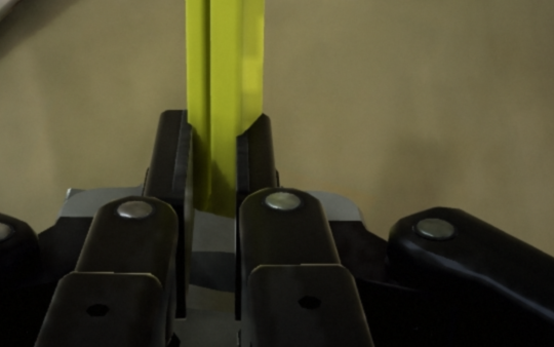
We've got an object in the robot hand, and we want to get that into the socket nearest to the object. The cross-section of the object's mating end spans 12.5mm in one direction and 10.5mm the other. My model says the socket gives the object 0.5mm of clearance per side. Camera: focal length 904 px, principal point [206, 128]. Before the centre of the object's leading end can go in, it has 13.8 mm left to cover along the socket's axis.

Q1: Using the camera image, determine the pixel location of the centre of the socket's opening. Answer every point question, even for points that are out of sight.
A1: [216, 270]
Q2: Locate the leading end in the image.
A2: [224, 205]
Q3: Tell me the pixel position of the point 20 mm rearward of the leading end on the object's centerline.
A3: [224, 107]
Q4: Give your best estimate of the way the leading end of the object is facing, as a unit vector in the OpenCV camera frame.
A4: [0.01, 0.91, 0.42]
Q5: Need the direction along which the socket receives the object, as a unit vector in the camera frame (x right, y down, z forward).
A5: [-0.12, 0.90, 0.42]
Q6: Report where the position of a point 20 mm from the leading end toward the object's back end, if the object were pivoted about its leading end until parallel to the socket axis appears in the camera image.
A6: [238, 108]
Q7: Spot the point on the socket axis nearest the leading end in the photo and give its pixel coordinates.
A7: [225, 208]
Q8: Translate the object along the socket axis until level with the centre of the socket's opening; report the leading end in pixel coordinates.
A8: [214, 267]
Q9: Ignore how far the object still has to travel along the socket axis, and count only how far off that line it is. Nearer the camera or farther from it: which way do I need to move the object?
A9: Nearer the camera.
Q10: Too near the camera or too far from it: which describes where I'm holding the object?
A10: Too far from it.
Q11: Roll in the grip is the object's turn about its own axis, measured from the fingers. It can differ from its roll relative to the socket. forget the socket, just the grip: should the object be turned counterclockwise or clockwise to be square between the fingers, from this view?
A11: counterclockwise
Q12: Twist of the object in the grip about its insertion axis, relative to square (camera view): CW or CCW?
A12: CW
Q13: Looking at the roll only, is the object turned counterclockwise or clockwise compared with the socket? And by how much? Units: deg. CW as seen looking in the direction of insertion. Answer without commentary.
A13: 21 deg clockwise
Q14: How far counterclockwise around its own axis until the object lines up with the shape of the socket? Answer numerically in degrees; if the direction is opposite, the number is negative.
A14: 21
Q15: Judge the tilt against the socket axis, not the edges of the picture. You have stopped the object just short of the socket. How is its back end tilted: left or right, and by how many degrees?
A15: Left, 7°
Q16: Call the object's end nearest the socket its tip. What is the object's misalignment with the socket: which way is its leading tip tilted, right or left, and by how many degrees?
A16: Right, 7 degrees
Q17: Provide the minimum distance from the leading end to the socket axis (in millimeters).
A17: 1
